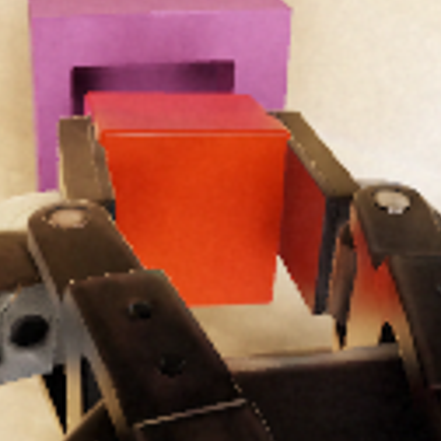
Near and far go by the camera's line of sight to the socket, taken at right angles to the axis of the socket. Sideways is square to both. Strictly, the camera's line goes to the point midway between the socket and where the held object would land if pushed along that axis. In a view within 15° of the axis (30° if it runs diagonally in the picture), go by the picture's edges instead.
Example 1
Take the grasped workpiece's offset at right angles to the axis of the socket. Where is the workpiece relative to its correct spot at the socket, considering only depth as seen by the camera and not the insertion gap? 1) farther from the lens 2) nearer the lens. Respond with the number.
1

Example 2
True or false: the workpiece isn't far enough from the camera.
False

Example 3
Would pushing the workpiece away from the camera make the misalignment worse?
Yes

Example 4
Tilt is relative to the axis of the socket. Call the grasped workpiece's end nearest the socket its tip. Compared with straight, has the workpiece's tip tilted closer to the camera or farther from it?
Farther from the camera.

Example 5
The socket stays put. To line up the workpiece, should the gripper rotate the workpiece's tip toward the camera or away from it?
Rotate the tip 8° toward the camera.

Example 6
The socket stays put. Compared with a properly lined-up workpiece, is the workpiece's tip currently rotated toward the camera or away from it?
The tip is rotated 8° away from the camera.

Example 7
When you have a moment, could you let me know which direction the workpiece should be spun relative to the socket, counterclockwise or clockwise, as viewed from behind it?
Counterclockwise

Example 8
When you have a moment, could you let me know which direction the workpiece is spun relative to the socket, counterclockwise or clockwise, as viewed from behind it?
Clockwise

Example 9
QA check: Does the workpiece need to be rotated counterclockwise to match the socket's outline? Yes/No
Yes

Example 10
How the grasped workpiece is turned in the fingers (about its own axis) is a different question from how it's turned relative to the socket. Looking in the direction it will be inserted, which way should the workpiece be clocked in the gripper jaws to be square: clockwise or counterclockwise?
Counterclockwise

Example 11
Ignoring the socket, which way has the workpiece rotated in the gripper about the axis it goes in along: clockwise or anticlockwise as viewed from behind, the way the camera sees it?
clockwise
